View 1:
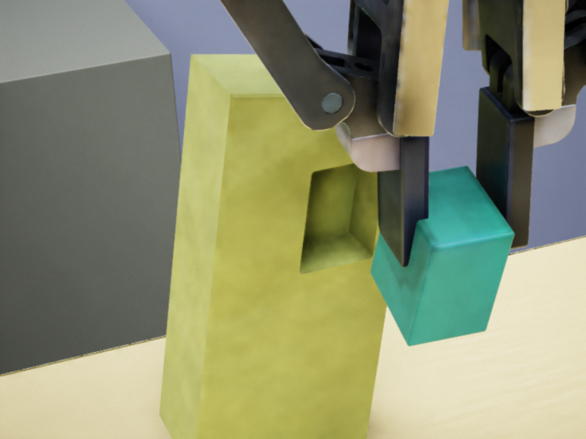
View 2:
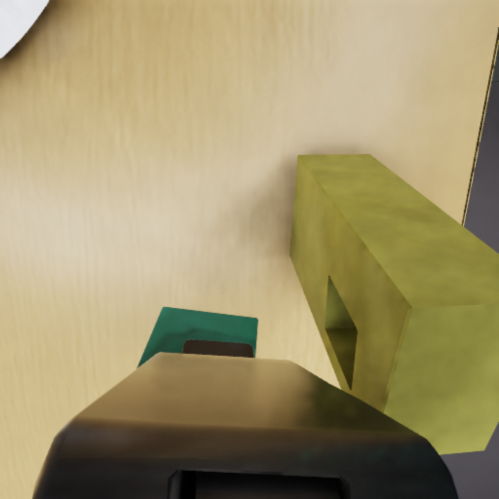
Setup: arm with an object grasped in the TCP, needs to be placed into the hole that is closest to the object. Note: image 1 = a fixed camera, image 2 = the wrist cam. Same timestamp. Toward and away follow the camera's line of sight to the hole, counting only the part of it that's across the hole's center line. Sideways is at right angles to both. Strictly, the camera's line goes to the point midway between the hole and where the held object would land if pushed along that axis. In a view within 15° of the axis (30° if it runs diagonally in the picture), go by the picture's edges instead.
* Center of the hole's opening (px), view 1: [342, 216]
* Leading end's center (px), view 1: [417, 219]
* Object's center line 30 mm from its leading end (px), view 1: [458, 284]
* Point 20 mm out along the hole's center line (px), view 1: [370, 244]
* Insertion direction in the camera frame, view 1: [-0.36, -0.40, 0.85]
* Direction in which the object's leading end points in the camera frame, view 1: [-0.27, -0.55, 0.79]
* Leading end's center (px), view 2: [253, 375]
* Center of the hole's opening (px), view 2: [339, 328]
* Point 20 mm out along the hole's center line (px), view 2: [283, 332]
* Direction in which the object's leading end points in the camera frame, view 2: [0.99, 0.11, -0.02]
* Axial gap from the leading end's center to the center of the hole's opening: 32.3 mm
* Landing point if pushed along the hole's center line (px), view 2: [347, 369]
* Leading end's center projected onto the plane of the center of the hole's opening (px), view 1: [369, 175]
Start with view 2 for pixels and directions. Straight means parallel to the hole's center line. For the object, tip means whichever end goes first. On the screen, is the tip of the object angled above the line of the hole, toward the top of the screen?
No
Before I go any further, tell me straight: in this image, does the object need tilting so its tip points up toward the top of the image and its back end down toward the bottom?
Yes
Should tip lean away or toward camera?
away
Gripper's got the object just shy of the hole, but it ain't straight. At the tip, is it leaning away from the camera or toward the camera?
Toward
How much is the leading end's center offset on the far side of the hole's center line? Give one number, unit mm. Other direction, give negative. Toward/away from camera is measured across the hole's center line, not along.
-4.4
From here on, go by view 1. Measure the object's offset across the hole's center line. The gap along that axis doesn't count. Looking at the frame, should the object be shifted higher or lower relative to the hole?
Lower
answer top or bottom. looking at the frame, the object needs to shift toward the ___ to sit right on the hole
bottom
